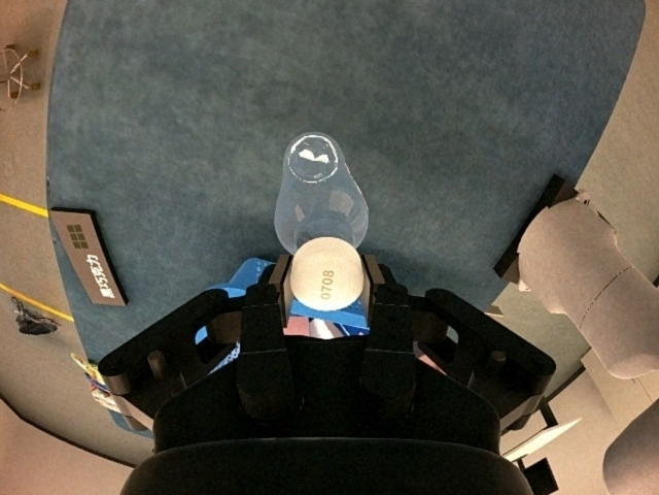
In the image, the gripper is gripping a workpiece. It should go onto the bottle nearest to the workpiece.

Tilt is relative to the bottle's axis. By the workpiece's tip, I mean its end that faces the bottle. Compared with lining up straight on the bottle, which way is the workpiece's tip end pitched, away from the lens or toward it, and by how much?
Away from the lens, 2.6°

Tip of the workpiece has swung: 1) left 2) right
2

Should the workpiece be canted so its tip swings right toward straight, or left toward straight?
Left

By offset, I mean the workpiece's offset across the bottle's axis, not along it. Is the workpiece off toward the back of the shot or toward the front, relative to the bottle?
Toward the back

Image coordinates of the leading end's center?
[326, 265]

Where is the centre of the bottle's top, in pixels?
[326, 253]

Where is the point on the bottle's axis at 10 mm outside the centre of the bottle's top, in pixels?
[327, 265]

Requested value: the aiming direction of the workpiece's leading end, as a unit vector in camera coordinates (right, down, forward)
[-0.01, -0.53, 0.85]

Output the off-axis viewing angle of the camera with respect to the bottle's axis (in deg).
35.6

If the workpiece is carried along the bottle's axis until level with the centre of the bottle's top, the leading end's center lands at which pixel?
[326, 260]
